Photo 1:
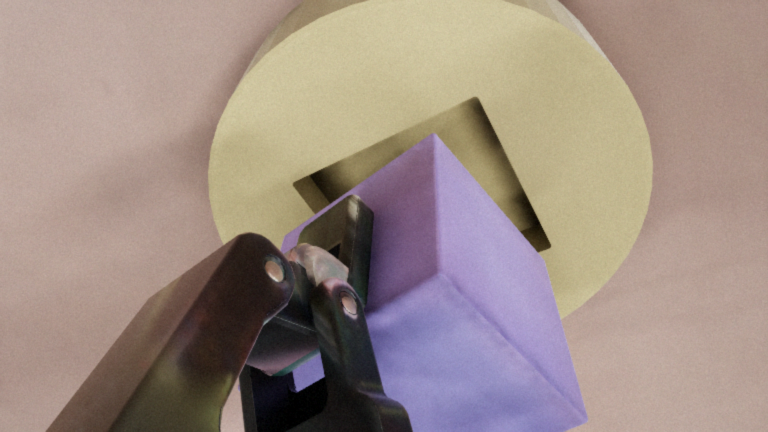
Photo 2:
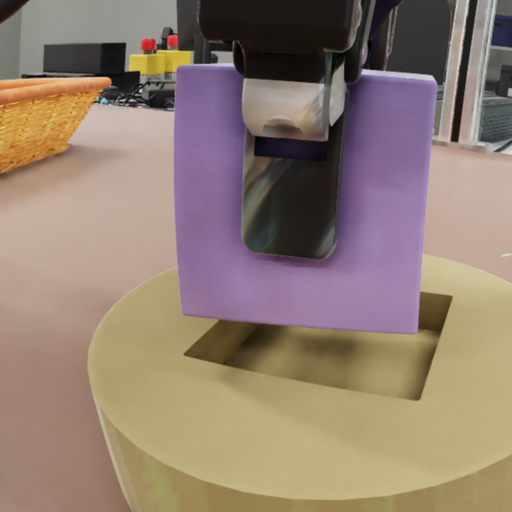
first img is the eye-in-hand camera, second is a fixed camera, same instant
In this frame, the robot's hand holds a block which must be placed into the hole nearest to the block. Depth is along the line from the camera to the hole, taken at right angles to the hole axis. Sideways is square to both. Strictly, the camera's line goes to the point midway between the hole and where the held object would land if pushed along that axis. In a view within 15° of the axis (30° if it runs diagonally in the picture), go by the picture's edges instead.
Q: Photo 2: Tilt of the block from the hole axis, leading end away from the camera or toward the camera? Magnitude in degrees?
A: Toward, 1.2 degrees

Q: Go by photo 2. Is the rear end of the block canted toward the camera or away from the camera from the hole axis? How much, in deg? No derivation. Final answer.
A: Away, 1.2 degrees

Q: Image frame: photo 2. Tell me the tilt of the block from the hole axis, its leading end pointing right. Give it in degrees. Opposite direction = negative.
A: -0.3

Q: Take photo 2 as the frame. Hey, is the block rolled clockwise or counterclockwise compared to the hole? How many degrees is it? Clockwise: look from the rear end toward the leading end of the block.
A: Counterclockwise, 10.8 degrees
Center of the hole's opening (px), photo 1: (425,216)
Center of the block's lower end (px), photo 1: (414,247)
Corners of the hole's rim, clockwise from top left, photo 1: (291,183), (476,95), (552,247), (387,307)
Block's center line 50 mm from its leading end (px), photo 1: (413,371)
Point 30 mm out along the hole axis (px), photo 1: (428,276)
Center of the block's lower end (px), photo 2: (314,282)
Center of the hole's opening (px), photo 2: (331,323)
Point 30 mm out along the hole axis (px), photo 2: (331,227)
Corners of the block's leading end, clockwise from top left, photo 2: (244,243), (417,255), (417,336), (180,316)
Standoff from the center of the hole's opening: 13.0 mm
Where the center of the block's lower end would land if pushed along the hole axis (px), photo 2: (315,322)
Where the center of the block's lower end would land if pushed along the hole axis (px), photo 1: (414,223)

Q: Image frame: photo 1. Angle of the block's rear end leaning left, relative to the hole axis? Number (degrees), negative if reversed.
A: +0.6

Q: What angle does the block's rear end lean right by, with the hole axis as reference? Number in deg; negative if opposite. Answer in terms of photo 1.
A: -0.6
